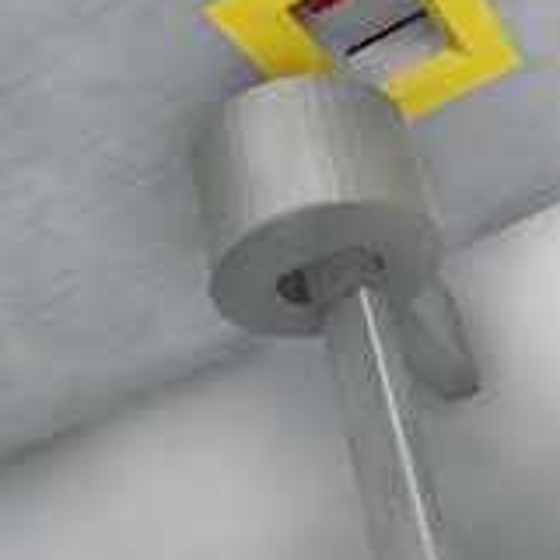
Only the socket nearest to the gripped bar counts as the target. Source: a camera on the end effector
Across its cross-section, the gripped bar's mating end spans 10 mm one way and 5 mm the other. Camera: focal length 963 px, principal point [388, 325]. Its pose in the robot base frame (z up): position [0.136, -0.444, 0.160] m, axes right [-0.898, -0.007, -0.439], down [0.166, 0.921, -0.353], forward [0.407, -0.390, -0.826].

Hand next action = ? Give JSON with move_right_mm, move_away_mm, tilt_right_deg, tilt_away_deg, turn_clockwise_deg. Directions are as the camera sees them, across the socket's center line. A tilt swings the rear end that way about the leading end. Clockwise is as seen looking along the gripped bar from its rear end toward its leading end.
{"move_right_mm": -2.0, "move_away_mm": 0.2, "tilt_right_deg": 0, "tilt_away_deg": 6, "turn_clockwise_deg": 22}
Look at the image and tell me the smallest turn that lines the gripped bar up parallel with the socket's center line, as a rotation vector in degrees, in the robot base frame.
[-5, -1, -2]
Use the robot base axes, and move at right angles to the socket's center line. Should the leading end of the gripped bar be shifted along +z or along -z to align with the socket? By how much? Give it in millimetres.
+z, 0.6 mm
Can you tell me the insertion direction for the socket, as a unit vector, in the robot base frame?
[0.26, -0.97, 0.00]
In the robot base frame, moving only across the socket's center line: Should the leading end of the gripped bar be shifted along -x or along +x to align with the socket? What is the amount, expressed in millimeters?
+x, 1.8 mm
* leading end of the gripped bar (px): [351, 305]
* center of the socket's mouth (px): [329, 276]
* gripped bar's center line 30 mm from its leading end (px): [400, 505]
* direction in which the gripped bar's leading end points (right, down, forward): [-0.22, -0.80, 0.56]
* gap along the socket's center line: 5.4 mm
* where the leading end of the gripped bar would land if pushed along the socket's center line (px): [343, 272]
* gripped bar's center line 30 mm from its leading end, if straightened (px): [402, 514]
